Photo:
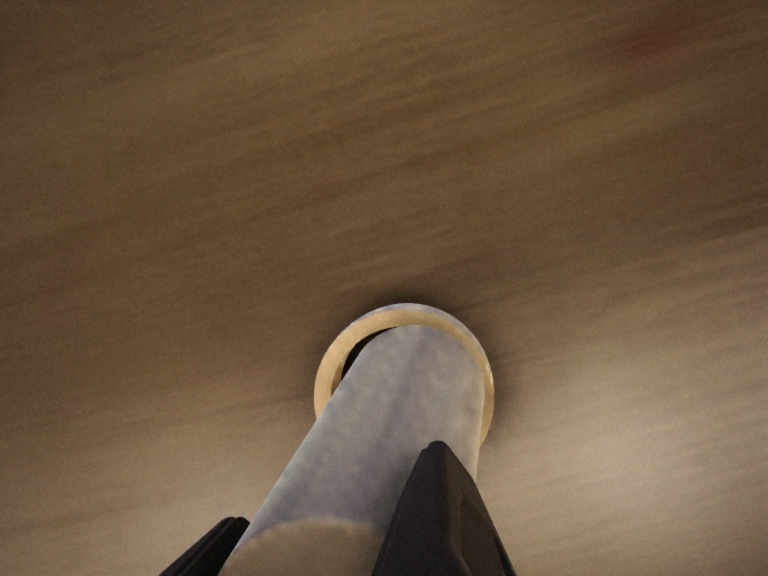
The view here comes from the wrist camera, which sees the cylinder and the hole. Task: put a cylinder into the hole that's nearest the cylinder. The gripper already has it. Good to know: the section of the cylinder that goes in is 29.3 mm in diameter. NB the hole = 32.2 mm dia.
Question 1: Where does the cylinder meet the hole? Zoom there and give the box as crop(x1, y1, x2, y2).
crop(130, 106, 600, 576)
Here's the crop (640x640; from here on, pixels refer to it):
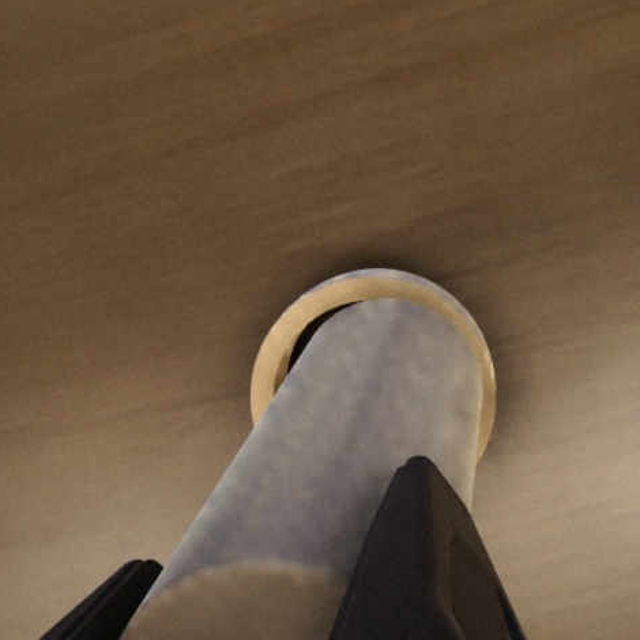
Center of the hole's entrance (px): x=371, y=399
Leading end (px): x=390, y=386
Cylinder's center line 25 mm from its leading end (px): x=371, y=444
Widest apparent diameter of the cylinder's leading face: 185 px
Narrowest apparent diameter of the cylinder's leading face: 173 px
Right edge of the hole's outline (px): x=472, y=401
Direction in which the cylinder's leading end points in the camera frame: [0.14, -0.20, 0.97]
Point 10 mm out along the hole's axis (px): x=366, y=412
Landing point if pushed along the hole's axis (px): x=391, y=380
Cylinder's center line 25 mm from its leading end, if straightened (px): x=379, y=420
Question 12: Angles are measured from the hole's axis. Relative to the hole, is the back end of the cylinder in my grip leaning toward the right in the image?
No
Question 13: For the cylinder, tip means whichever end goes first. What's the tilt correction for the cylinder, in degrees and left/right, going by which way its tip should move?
3° left
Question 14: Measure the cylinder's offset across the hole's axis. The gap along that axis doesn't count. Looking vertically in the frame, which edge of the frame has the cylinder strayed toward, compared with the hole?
The top edge
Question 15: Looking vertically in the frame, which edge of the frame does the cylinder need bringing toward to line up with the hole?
The bottom edge
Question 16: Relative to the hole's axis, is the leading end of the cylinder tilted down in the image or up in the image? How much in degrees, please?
8 degrees up
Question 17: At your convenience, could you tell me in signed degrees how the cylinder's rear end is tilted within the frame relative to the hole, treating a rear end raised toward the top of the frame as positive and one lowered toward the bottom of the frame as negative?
-8°
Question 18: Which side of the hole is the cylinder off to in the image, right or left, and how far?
Right, 3.3 mm
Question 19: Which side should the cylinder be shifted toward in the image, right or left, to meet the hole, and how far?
Left, 3.3 mm
